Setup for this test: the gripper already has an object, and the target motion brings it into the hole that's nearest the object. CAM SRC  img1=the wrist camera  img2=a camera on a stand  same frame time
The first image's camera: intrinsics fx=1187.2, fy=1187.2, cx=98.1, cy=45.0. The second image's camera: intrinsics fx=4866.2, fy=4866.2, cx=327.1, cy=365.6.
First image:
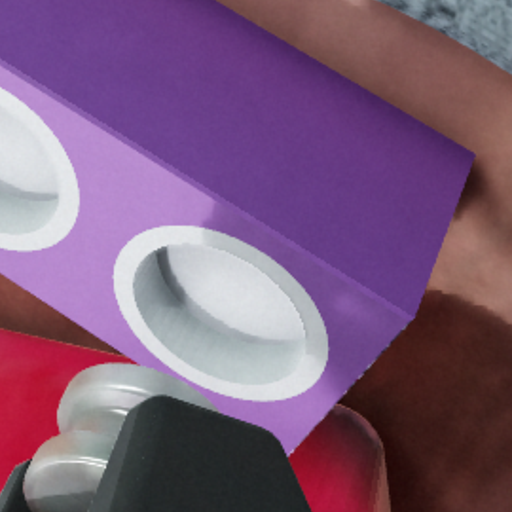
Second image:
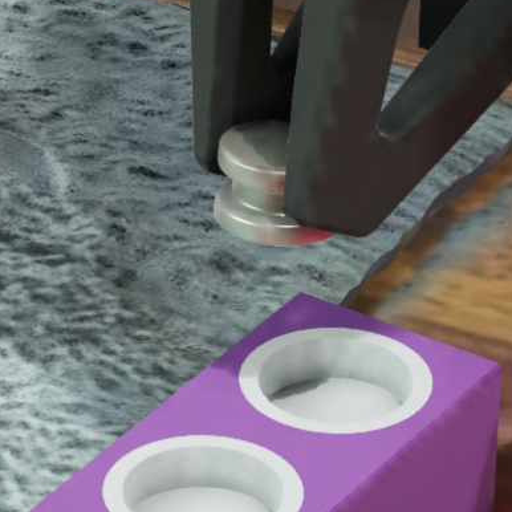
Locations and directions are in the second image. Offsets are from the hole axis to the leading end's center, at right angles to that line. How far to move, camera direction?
3.8 mm toward the camera.
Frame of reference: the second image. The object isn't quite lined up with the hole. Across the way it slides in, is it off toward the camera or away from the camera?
away
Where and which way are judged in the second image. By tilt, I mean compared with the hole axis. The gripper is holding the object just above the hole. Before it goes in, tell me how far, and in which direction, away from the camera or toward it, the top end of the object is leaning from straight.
5.5 degrees, away from the camera
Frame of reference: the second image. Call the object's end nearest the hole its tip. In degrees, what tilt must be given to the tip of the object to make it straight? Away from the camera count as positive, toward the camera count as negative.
+5.5°
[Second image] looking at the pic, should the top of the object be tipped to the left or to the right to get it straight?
left
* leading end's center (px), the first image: [150, 423]
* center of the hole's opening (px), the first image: [216, 316]
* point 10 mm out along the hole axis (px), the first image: [181, 381]
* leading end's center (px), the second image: [277, 219]
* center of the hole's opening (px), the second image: [335, 379]
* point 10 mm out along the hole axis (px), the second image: [338, 316]
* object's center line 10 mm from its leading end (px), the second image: [283, 150]
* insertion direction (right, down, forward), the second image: [-0.03, 0.84, 0.54]
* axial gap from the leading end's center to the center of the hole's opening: 22.3 mm
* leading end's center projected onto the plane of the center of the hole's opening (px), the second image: [273, 362]
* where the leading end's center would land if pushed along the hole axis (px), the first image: [238, 265]
